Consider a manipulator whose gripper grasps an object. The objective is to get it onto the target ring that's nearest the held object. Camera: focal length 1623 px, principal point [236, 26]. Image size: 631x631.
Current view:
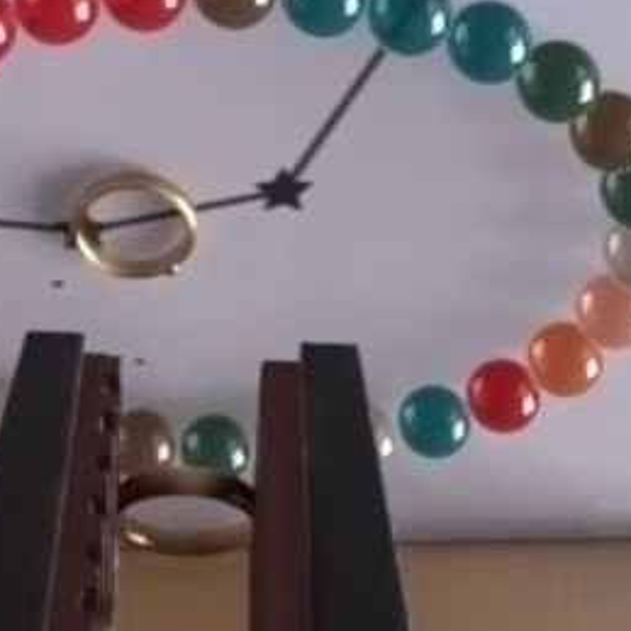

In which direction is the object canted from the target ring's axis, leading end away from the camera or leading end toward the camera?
Toward
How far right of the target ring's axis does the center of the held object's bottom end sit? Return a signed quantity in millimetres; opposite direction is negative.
5
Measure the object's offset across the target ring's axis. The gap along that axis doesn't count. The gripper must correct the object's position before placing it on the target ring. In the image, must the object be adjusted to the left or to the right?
To the left
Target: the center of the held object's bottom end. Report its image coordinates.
[182, 499]
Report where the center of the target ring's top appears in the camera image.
[136, 236]
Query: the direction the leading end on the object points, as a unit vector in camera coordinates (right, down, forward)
[0.02, -0.75, 0.66]
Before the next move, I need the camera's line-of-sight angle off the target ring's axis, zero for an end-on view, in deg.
40
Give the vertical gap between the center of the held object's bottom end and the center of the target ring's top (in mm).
33
